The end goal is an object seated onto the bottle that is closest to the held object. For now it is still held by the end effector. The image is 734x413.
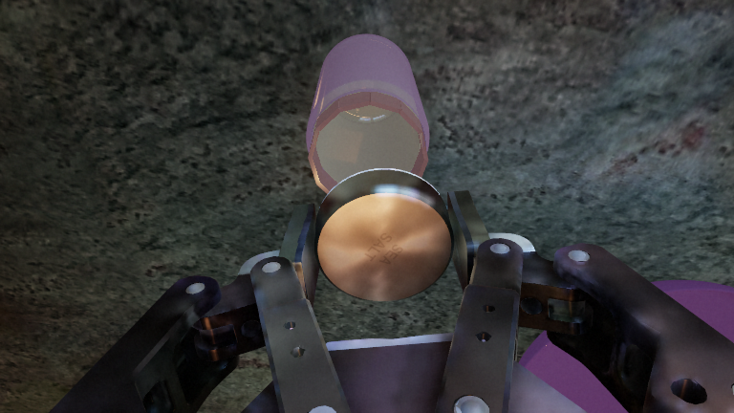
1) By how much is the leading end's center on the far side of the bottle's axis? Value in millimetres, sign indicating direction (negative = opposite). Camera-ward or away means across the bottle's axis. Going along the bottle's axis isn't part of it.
24
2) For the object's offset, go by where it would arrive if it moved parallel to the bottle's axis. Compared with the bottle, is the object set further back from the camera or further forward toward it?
Further back
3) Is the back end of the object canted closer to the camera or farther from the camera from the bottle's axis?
farther
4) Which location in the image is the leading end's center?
[382, 226]
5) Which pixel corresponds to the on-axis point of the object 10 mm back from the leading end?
[383, 243]
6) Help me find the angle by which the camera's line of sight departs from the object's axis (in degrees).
34
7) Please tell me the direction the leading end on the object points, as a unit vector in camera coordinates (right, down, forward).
[-0.03, -0.52, 0.85]
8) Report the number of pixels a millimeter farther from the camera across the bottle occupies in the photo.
2.8
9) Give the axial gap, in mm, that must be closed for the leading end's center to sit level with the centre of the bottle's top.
4 mm
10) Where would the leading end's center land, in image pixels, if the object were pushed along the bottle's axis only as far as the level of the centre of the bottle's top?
[381, 220]
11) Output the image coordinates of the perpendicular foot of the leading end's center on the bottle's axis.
[368, 163]
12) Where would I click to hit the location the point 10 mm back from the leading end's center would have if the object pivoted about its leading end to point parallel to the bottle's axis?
[383, 242]
